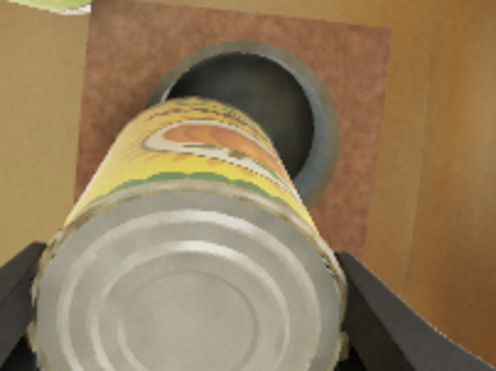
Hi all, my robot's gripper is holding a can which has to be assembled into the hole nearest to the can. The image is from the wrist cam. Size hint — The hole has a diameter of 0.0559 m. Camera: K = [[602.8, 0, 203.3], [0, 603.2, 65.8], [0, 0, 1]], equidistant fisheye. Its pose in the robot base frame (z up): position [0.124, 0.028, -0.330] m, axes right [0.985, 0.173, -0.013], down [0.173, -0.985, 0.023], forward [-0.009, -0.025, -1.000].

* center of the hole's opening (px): (240, 141)
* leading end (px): (193, 185)
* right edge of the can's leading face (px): (283, 184)
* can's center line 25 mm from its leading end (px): (192, 212)
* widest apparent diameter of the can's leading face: 180 px
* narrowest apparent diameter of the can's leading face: 170 px
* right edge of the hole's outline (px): (329, 140)
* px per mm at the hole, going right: 3.2
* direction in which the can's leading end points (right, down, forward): [-0.01, -0.10, 1.00]
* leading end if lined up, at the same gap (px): (242, 145)
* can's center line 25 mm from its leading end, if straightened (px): (190, 206)
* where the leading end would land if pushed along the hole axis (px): (193, 180)
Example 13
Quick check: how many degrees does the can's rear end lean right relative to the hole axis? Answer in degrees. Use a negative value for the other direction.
1.2
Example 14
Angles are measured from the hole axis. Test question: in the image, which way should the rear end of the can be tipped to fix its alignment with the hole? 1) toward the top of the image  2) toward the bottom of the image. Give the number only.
1
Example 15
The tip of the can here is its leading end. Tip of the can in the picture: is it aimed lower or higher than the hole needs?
higher
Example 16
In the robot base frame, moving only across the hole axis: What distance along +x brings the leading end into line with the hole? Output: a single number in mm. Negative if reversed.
12.3
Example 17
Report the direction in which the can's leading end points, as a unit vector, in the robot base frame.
[-0.03, 0.07, -1.00]
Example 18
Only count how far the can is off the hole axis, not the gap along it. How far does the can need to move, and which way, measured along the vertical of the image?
12.3 mm toward the top
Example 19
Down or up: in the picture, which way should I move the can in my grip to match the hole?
up
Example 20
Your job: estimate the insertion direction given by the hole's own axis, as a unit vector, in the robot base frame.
[0.00, 0.00, -1.00]
